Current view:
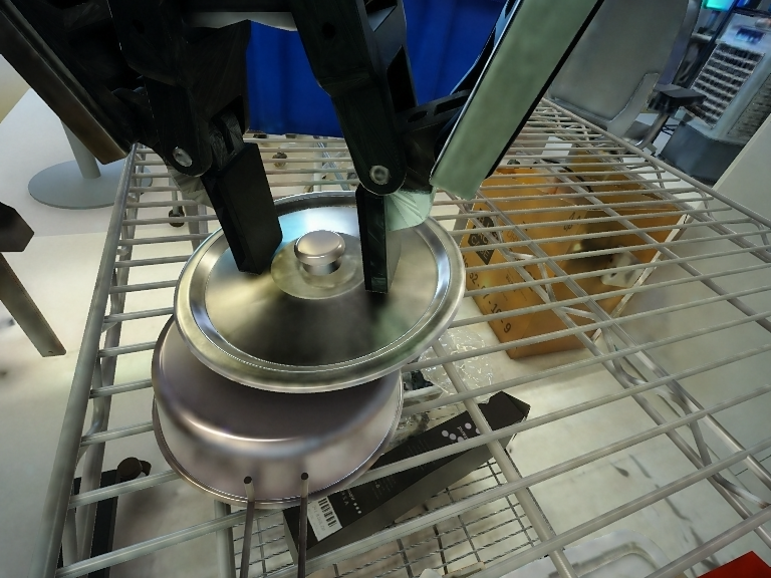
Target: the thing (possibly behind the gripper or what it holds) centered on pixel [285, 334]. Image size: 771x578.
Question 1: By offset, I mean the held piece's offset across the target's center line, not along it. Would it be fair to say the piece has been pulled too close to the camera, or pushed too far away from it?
pushed
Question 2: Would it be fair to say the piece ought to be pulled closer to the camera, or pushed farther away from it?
pulled
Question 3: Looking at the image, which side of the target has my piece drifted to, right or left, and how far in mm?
Right, 14 mm
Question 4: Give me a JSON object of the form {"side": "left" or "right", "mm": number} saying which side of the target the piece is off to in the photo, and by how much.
{"side": "right", "mm": 14}
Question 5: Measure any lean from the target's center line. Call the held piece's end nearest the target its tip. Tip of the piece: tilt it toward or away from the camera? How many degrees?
Toward, 2.2°
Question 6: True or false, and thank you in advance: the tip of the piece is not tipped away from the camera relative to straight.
False
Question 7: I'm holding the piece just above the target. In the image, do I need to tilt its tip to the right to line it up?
No
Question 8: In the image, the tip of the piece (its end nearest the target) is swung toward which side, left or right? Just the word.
right
